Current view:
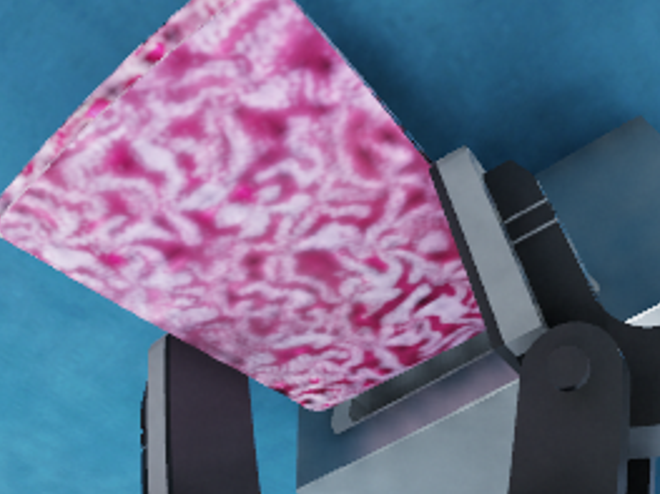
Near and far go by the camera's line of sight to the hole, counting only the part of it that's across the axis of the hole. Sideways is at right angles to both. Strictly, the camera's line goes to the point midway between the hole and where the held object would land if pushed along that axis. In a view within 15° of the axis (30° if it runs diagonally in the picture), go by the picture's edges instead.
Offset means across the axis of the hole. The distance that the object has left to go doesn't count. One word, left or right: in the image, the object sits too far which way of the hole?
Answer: left
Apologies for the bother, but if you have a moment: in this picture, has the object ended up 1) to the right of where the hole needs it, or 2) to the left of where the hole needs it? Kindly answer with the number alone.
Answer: 2
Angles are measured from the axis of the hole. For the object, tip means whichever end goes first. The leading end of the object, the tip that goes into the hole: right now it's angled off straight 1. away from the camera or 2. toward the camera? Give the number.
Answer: 1
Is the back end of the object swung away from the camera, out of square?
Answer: No
